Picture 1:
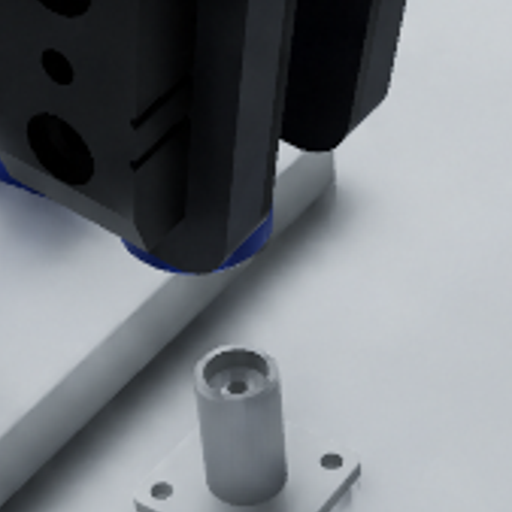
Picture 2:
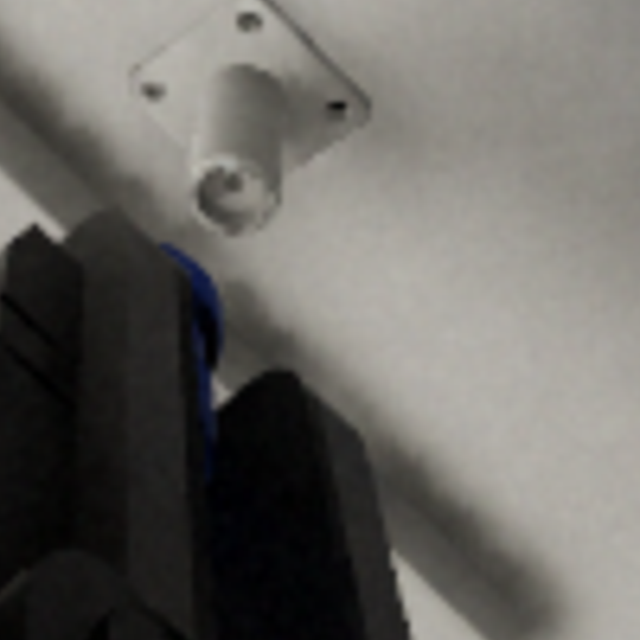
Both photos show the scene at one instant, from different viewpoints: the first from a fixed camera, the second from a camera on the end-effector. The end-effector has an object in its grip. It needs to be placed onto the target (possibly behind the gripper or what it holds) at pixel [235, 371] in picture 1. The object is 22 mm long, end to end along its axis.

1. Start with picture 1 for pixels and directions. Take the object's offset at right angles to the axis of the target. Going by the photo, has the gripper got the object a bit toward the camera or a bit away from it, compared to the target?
A bit away from the camera, 6.4 mm.
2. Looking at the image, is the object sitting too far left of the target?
Yes
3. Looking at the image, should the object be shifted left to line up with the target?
No
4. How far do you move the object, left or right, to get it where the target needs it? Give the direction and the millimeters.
2.3 mm right
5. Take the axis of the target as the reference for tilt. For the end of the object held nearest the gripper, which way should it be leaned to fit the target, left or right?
left
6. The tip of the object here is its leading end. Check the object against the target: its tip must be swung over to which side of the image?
Right
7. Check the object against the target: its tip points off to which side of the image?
Left
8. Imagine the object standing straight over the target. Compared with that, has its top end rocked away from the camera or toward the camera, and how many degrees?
Toward the camera, 4.5 degrees.
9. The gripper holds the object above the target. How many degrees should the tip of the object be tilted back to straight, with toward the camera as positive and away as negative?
+4.5°
